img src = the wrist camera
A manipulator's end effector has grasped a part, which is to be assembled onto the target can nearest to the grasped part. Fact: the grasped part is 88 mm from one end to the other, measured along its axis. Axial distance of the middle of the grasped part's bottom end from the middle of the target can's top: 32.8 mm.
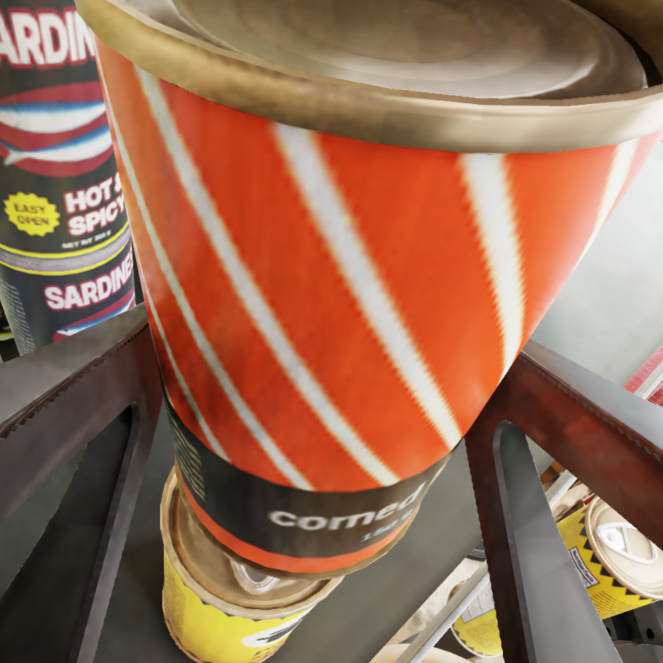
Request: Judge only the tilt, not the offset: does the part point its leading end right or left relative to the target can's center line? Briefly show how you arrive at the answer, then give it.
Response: Leading end at (301, 452)
50 mm back along its center line: (334, 283)
If it were straight, that would be at (371, 288)
The difference has a component of 36.5 px left
At about 7.02 px/mm, that's 36.5 / 7.02 = 5.2 mm
Its top leans asin(5.2 / 50) = 6° that way, so its leading end points right
Answer: right

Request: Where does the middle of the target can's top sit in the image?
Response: (264, 505)

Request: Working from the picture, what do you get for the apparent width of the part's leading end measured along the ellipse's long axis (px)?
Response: 249 px

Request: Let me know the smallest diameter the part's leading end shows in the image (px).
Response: 224 px

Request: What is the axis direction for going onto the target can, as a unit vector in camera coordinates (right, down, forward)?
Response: [-0.20, 0.62, 0.76]

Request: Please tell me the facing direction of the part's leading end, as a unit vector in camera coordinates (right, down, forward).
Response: [-0.09, 0.63, 0.77]

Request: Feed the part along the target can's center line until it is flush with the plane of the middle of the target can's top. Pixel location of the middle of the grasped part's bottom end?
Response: (277, 510)
